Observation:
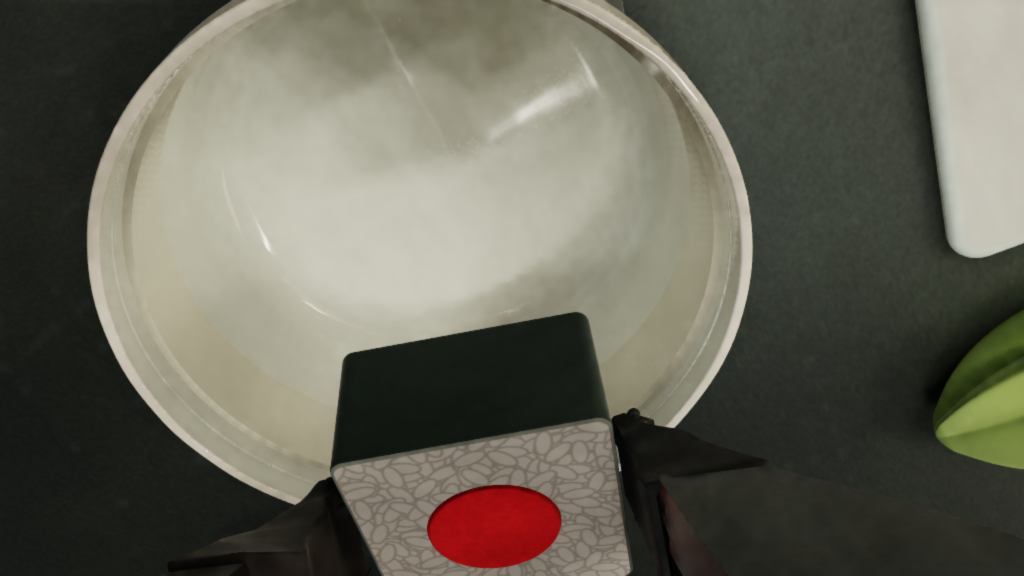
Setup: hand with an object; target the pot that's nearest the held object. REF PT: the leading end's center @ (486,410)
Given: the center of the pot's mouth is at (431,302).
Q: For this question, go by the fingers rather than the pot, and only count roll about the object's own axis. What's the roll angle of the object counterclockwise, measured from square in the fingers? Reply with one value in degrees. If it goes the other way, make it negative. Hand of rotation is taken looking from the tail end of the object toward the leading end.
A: -1

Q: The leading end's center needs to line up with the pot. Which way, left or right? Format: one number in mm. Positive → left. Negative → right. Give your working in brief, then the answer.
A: Leading end at (486,410), pot at (431,302)
Gap along the axis ≈ 22.6 mm
Pushed straight in, it lands at (479,328)
Its miss has a component of 47.3 px right
Scale that way ≈ 5.56 px/mm
Offset = 47.3 / 5.56 = 8.5 mm
Answer: 8.5

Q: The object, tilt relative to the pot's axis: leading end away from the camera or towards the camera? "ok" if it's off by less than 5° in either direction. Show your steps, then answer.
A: Leading end at (486,410)
20 mm back along its center line: (494,515)
If it were straight, that would be at (493,504)
The difference has a component of 11.6 px away from the camera
At about 4.98 px/mm, that's 11.6 / 4.98 = 2.3 mm
Its tail end leans asin(2.3 / 20) = 7° that way, so its leading end points towards the camera
Answer: towards

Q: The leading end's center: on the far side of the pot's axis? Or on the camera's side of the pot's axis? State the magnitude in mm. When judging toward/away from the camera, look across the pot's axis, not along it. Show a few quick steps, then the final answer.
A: Leading end at (486,410), pot at (431,302)
Gap along the axis ≈ 22.6 mm
Pushed straight in, it lands at (479,328)
Its miss has a component of 27.4 px away from the camera
Scale that way ≈ 4.58 px/mm
Offset = 27.4 / 4.58 = 6.0 mm
Answer: 6.0 mm to the far side
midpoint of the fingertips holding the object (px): (494,480)
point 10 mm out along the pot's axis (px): (431,335)
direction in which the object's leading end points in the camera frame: [-0.08, -0.63, 0.77]
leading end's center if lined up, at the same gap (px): (430,383)
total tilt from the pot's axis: 7°
